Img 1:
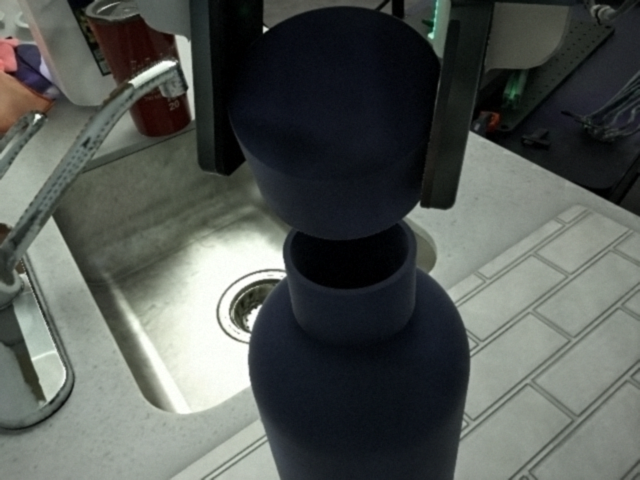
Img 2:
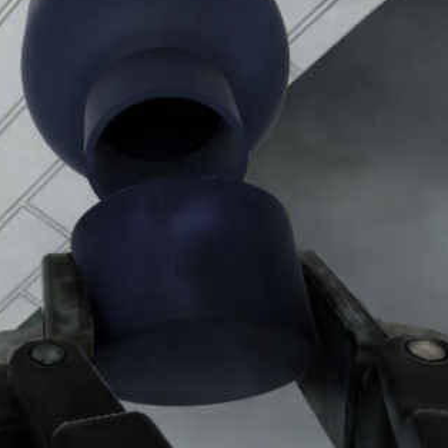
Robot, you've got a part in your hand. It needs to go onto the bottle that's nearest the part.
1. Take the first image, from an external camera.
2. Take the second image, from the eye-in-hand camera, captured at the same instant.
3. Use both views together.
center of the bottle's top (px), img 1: x=348, y=245
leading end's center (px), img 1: x=343, y=160
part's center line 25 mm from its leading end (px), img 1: x=334, y=91
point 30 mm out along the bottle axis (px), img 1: x=341, y=151
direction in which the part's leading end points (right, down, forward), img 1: [0.11, 0.41, 0.90]
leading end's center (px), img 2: x=177, y=233
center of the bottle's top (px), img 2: x=165, y=160
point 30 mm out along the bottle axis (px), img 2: x=177, y=242
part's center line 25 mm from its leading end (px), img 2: x=195, y=355
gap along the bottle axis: 0.027 m
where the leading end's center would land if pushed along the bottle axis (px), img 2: x=166, y=159
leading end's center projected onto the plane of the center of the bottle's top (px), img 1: x=349, y=244

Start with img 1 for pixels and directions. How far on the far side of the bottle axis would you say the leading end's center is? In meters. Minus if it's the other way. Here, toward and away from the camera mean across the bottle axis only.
0.000

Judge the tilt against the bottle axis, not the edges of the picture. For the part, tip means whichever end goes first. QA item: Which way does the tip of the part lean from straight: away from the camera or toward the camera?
The tip leans 23° away from the camera.

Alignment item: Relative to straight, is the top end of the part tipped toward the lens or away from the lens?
The top end is tipped 23° toward the lens.

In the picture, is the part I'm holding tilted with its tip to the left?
No

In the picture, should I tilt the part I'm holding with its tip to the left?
Yes

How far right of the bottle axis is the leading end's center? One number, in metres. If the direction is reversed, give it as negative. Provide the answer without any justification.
0.000

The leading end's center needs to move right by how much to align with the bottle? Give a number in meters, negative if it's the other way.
0.000
